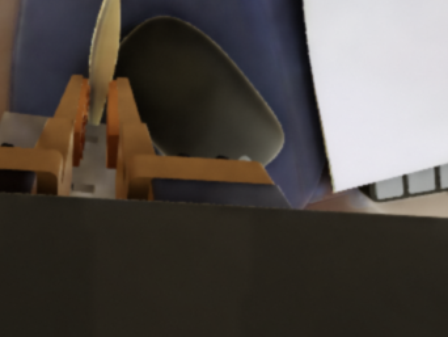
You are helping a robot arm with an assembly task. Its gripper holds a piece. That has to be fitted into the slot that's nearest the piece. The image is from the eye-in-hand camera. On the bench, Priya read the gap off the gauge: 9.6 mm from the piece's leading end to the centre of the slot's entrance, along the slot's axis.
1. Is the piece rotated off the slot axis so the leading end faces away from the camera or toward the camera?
Toward
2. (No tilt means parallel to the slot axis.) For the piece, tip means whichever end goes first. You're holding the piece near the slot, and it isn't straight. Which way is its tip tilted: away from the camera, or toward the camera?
toward
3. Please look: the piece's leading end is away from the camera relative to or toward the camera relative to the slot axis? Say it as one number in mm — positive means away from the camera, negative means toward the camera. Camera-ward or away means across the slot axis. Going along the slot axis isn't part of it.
0.1
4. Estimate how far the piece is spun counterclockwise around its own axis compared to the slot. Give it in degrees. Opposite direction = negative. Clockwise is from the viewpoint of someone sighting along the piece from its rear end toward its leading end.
7
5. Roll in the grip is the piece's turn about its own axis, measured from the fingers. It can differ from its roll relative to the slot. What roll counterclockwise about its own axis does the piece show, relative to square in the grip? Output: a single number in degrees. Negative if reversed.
6
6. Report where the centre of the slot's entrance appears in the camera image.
(89, 139)
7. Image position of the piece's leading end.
(93, 124)
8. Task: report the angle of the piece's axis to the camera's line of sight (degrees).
46°
